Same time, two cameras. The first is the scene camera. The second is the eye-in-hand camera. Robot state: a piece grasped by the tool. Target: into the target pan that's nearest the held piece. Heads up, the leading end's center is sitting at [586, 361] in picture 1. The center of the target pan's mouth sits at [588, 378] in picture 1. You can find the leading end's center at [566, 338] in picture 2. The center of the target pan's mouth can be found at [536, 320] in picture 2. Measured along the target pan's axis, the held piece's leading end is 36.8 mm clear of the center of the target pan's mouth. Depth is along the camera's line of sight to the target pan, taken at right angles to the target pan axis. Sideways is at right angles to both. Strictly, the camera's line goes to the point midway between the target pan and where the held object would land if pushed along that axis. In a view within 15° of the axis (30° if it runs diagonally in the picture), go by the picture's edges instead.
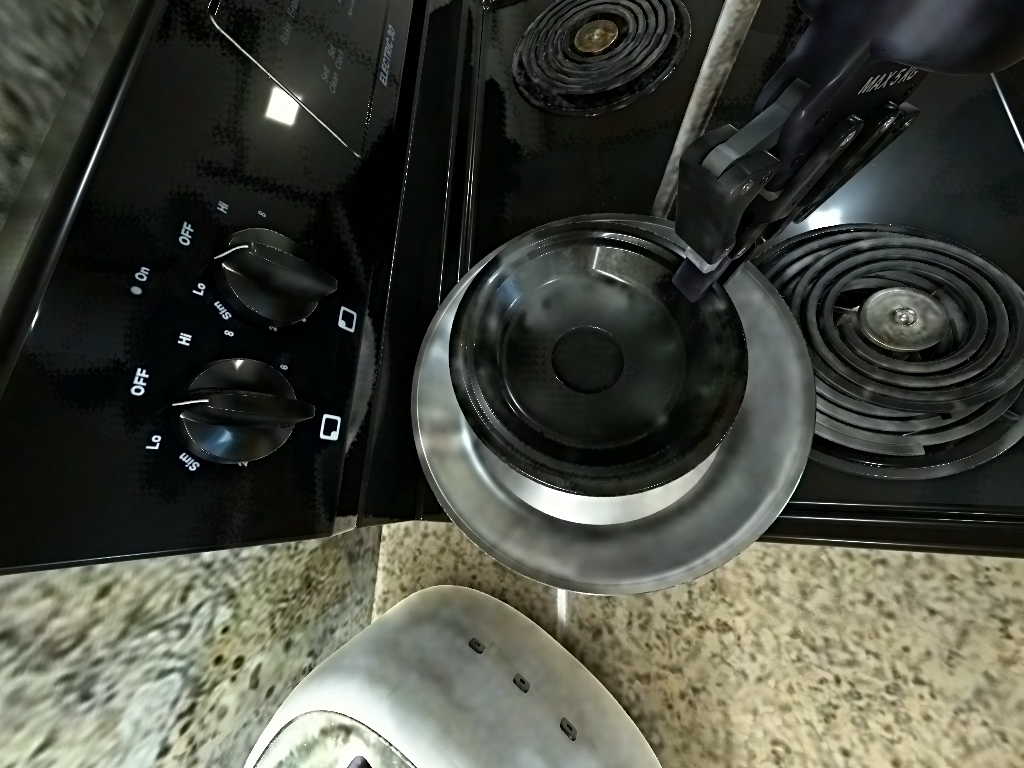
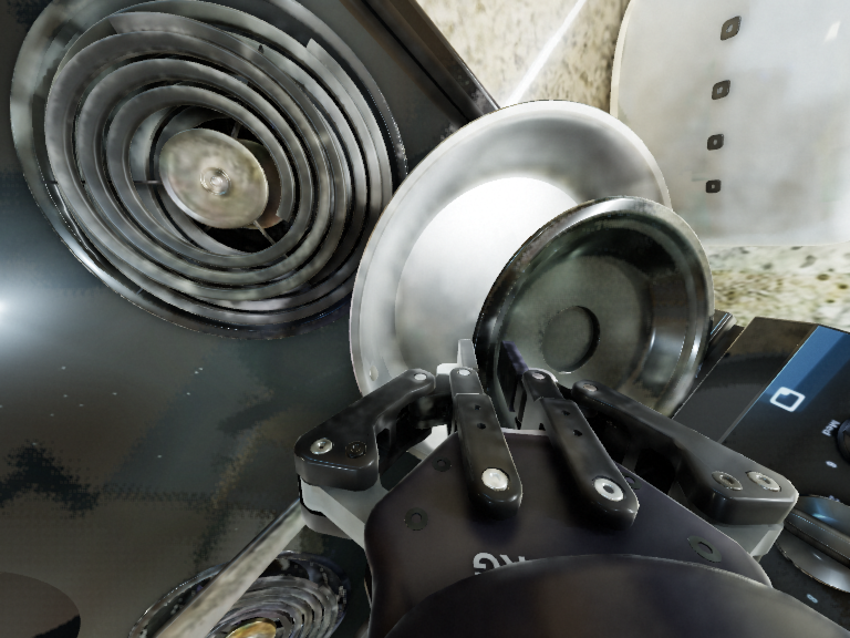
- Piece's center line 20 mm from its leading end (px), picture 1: [588, 352]
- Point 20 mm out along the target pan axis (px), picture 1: [586, 371]
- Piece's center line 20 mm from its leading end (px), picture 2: [587, 347]
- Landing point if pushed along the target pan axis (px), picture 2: [533, 321]
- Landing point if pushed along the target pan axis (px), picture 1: [590, 375]
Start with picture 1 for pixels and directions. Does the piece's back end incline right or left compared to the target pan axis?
Right
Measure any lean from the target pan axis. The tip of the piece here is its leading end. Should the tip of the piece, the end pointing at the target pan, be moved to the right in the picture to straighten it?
Yes
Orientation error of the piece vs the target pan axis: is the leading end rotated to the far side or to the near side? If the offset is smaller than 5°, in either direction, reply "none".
none
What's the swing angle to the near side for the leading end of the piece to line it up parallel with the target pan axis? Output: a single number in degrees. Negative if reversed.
2
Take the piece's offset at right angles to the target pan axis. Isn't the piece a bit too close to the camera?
No
